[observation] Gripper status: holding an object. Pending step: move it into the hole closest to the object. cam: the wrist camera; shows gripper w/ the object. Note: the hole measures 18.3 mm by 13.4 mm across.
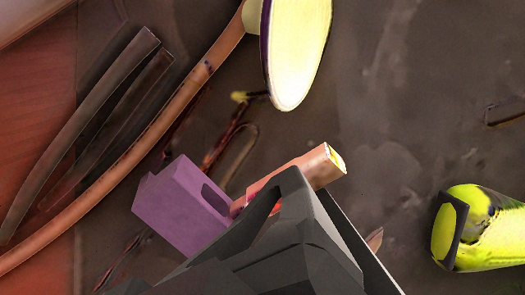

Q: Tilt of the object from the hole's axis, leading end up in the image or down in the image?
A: up
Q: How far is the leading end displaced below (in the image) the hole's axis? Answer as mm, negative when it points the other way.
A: 12.3
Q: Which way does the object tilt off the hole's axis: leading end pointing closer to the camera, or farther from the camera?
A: farther
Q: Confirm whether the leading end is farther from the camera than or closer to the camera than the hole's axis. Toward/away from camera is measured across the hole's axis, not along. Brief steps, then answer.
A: Leading end at [237, 214], hole at [214, 200]
Gap along the axis ≈ 2.7 mm
Pushed straight in, it lands at [233, 217]
Its miss has a component of 5.3 px farther from the camera
Scale that way ≈ 0.89 px/mm
Offset = 5.3 / 0.89 = 6.0 mm
Answer: farther
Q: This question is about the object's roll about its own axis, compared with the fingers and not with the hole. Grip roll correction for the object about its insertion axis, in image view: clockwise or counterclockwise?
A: clockwise
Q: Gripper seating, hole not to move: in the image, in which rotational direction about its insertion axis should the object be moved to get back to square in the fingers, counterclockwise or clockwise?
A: Clockwise
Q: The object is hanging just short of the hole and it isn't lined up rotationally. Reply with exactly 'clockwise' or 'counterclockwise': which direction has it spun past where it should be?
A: counterclockwise
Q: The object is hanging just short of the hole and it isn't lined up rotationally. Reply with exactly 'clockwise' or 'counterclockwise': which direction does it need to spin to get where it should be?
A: clockwise
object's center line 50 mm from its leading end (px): [318, 166]
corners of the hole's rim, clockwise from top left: [203, 181], [228, 204], [226, 219], [199, 195]
